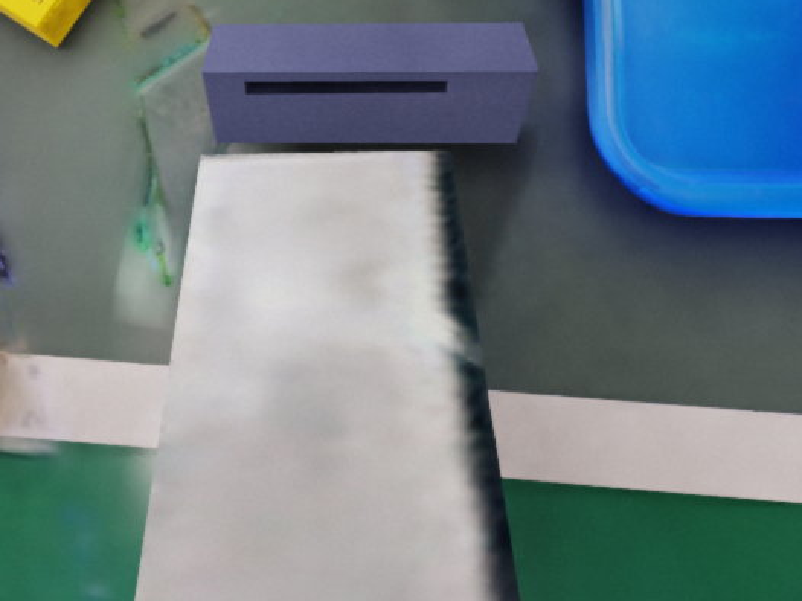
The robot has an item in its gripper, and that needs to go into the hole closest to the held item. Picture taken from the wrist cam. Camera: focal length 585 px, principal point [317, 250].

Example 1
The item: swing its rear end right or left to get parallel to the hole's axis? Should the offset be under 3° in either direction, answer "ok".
ok
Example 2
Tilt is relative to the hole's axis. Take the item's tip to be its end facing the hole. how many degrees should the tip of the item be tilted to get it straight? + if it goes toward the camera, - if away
-7°
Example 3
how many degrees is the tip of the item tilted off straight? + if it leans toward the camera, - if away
+7°
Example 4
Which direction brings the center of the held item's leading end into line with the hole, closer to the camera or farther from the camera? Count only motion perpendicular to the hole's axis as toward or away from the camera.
Farther
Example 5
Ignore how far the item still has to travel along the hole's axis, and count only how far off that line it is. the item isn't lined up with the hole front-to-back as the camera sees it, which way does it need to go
back, away from the camera
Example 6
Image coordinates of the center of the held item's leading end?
[325, 157]
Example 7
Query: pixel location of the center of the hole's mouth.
[345, 87]
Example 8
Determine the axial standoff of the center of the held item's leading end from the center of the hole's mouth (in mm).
54.5 mm
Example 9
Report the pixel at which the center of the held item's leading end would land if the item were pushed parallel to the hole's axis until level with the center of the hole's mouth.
[328, 59]
